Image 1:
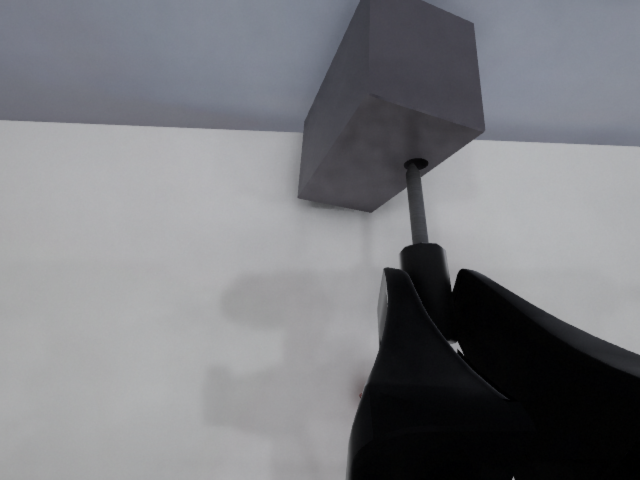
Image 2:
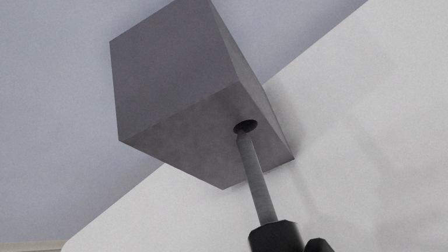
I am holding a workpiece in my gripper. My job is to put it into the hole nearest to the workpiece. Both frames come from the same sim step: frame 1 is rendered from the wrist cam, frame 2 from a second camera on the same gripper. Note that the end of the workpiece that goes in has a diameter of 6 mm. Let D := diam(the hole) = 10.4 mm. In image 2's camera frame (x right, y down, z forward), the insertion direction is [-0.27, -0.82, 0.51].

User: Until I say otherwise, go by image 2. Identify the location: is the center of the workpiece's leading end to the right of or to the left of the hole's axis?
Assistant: Left

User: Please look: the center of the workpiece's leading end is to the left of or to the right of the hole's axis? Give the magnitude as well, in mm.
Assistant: Left, 2.4 mm

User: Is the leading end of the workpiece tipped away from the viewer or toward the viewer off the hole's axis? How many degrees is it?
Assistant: Away, 6.7 degrees

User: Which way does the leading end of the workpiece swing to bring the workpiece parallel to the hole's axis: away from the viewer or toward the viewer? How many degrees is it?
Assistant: Toward, 6.7 degrees
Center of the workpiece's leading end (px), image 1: (411, 164)
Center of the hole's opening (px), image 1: (415, 164)
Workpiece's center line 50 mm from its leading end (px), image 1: (424, 275)
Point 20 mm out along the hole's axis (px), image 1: (417, 206)
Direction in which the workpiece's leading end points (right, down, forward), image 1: [0.03, -0.92, 0.40]
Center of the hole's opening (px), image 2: (245, 127)
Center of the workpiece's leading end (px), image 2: (240, 130)
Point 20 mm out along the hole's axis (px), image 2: (262, 171)
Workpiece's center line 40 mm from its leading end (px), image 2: (271, 229)
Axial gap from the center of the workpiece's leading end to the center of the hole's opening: 0.8 mm
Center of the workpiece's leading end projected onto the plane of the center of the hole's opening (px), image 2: (239, 129)
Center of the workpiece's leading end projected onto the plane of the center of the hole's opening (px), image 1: (411, 162)

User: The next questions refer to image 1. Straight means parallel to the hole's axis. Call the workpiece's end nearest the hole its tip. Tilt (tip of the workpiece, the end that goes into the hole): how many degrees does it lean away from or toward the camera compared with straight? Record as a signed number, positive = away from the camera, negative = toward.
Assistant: 5.7°

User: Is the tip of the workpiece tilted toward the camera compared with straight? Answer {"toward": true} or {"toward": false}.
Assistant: {"toward": false}
